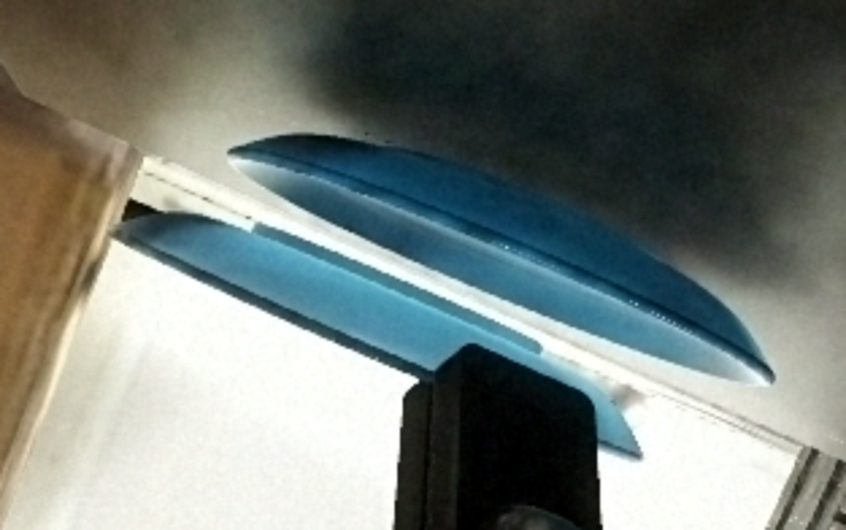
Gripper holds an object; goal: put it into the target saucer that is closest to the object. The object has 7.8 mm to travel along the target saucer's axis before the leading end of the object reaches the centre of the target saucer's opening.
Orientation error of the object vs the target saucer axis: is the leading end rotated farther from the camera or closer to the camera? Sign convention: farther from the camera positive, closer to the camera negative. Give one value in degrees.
0
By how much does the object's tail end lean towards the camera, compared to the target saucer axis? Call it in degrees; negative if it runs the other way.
0
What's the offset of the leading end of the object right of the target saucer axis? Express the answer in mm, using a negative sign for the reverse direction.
-13.5
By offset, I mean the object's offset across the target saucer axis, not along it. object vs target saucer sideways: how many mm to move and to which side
13.5 mm, right
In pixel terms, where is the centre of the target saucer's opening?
[487, 273]
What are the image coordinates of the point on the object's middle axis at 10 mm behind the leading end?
[375, 336]
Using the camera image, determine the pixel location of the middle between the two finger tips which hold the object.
[499, 391]
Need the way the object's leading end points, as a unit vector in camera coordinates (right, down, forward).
[0.39, -0.92, -0.03]
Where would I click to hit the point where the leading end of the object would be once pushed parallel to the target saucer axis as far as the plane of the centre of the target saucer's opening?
[416, 242]
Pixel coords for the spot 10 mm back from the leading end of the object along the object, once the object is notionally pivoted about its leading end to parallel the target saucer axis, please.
[375, 336]
